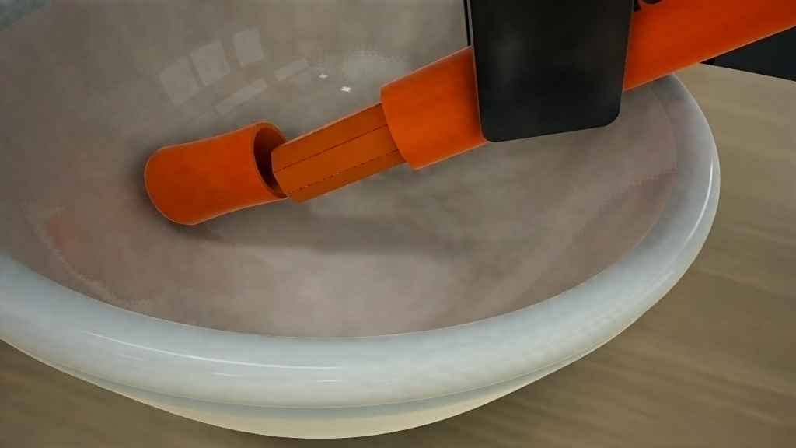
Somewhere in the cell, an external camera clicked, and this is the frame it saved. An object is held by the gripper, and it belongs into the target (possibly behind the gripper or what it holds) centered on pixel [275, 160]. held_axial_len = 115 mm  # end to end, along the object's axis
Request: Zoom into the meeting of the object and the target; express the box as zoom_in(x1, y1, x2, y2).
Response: zoom_in(150, 10, 470, 330)
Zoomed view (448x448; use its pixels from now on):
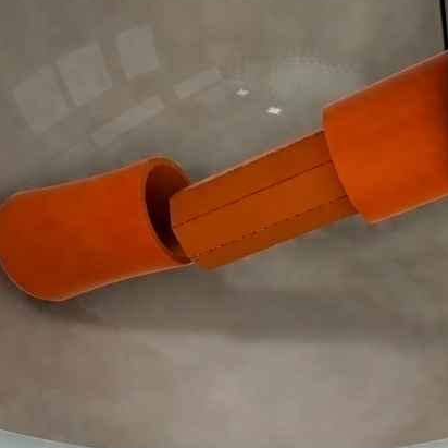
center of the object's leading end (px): (195, 229)
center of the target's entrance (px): (175, 210)
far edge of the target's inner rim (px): (198, 205)
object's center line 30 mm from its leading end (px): (370, 157)
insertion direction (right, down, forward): [-0.93, 0.19, 0.32]
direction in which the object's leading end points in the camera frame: [-0.90, 0.31, 0.31]
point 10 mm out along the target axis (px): (229, 195)
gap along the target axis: 3.2 mm
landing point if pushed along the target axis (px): (178, 234)

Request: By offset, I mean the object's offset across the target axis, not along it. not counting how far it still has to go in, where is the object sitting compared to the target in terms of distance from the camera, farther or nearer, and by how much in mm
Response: nearer, 1.1 mm

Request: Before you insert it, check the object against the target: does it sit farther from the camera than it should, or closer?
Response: Closer
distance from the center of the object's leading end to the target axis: 3.8 mm
